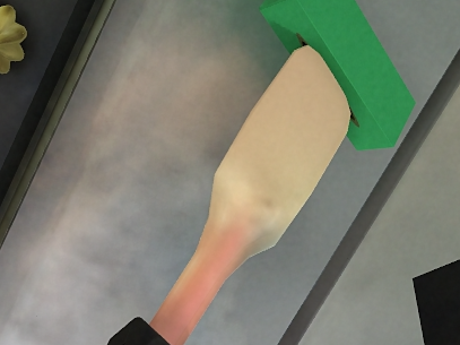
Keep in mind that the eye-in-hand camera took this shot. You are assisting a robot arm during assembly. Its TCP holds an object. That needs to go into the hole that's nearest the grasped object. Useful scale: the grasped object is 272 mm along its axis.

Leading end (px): [332, 76]
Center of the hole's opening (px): [329, 82]
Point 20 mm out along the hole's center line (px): [311, 111]
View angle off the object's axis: 47.4 degrees
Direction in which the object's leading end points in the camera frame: [0.52, -0.73, 0.45]
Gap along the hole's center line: 0.5 mm
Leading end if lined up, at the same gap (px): [328, 83]
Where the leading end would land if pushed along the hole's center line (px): [333, 75]
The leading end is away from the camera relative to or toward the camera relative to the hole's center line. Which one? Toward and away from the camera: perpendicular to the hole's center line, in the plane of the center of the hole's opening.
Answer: Toward
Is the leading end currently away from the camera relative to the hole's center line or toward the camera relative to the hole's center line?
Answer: Toward
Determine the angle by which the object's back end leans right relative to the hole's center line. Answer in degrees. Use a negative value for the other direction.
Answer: -1.3
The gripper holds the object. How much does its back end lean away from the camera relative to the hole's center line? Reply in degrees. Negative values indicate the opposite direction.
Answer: -1.2
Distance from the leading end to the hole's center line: 5.4 mm
